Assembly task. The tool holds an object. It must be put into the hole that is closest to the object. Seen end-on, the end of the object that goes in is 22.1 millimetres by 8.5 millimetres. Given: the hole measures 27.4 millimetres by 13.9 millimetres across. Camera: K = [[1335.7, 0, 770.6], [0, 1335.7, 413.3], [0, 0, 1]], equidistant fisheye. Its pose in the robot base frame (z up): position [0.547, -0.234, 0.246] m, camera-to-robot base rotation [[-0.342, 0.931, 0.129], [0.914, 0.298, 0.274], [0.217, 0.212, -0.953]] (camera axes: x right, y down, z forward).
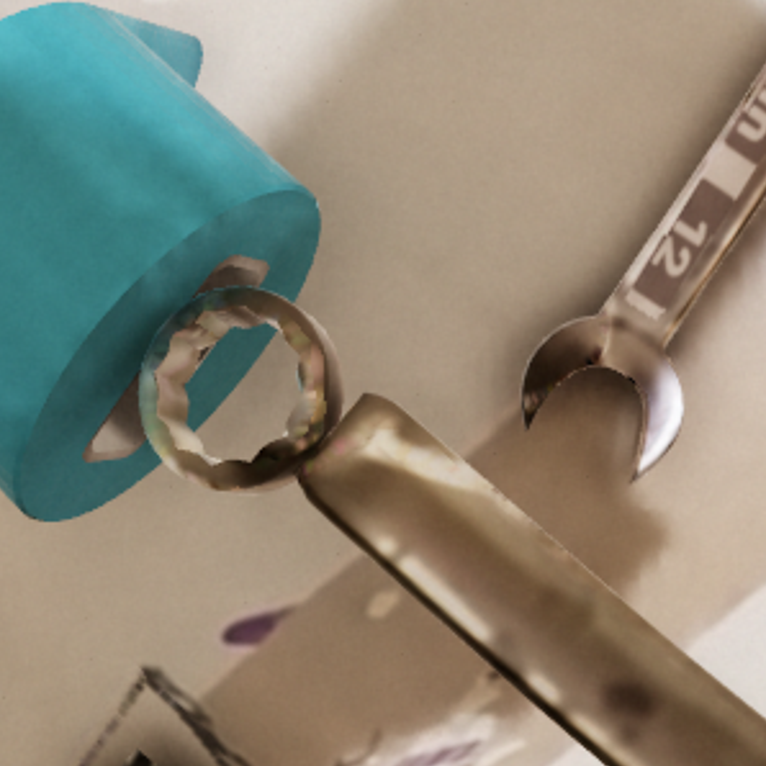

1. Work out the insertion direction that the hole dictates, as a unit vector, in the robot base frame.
[-0.34, -0.90, -0.29]
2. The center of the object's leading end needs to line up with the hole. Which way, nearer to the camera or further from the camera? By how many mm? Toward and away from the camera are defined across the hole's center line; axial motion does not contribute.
Further, 9.0 mm
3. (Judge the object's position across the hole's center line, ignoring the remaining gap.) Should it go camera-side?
No.
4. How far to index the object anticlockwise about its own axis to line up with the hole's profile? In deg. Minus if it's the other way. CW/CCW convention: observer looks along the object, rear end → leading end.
7.9
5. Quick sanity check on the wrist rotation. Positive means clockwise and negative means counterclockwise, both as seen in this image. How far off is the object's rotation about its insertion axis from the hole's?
7.9°
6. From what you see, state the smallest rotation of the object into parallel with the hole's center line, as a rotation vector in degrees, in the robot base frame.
[-4, 2, -1]
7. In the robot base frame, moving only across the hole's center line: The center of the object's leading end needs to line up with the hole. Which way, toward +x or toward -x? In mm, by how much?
+x, 5.2 mm
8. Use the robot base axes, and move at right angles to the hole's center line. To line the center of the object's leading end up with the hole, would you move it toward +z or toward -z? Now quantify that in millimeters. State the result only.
-z, 7.6 mm
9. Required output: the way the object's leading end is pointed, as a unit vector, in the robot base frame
[-0.30, -0.88, -0.36]
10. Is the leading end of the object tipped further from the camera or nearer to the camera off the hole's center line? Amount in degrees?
Further, 4.6 degrees
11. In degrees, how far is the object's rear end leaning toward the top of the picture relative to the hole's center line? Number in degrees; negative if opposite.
0.2
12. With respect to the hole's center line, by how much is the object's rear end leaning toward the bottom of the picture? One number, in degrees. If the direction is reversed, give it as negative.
-0.2
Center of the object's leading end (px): (171, 329)
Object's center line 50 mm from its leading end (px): (509, 628)
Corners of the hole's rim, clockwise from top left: (221, 263), (266, 273), (137, 448), (83, 453)
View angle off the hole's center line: 69.9 degrees
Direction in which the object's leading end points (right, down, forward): [-0.78, -0.62, 0.06]
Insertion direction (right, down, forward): [-0.77, -0.64, -0.01]
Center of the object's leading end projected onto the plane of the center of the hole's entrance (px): (169, 326)
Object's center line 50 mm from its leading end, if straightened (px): (510, 632)
